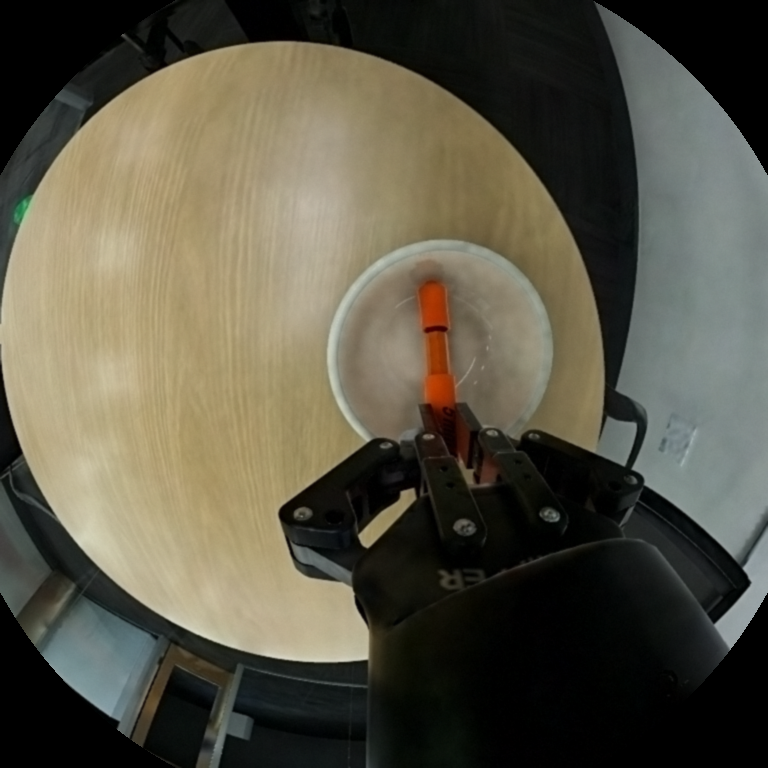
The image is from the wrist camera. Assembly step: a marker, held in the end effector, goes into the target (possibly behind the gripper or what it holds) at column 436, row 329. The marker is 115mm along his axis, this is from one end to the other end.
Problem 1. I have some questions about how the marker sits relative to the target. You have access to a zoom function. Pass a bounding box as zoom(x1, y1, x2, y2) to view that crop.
zoom(390, 300, 500, 410)
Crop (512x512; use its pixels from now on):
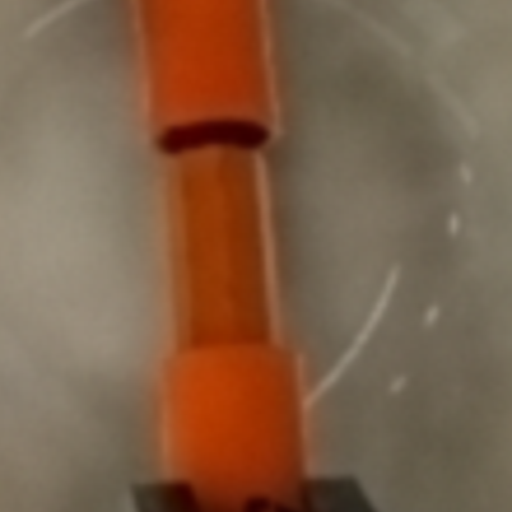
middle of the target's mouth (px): (214, 139)
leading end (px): (214, 164)
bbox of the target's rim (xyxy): [158, 120, 270, 157]
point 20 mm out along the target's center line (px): (227, 286)
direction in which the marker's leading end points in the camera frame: [-0.02, -0.97, 0.24]
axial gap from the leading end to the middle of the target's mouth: 3.4 mm
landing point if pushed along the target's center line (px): (212, 140)
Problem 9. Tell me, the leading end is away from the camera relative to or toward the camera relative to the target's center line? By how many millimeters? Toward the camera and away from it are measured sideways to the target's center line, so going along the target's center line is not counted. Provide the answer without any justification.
away, 0.5 mm
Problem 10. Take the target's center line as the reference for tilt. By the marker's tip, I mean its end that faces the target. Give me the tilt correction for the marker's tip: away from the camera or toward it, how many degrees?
Toward the camera, 5°
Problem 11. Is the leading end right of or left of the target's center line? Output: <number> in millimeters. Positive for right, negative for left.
-0.3
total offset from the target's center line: 0.6 mm
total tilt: 5 deg
